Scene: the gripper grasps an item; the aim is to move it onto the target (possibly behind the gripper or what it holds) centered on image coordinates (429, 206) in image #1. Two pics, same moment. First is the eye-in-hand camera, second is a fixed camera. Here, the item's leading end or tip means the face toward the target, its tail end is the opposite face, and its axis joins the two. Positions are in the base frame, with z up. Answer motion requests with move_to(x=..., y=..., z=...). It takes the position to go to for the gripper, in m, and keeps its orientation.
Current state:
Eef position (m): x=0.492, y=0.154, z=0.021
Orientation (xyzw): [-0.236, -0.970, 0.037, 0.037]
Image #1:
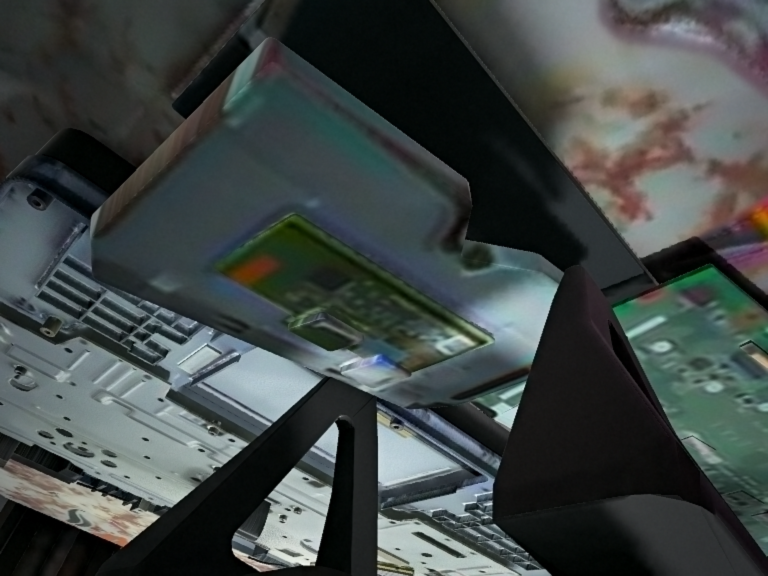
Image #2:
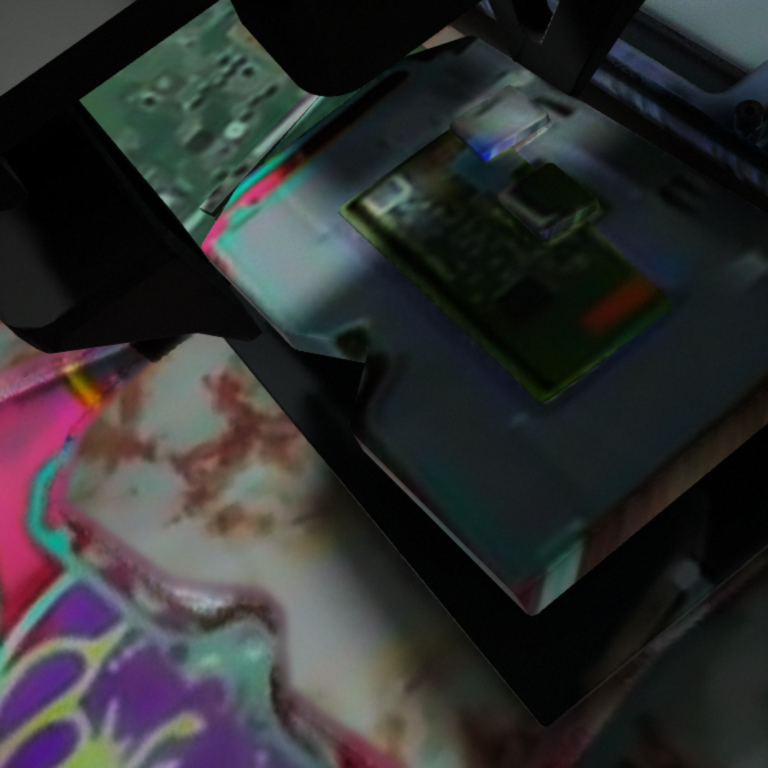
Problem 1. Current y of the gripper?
0.154 m
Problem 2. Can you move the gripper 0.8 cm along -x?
move_to(x=0.484, y=0.154, z=0.021)
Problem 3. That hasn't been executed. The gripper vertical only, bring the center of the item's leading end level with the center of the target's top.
move_to(x=0.492, y=0.154, z=-0.010)
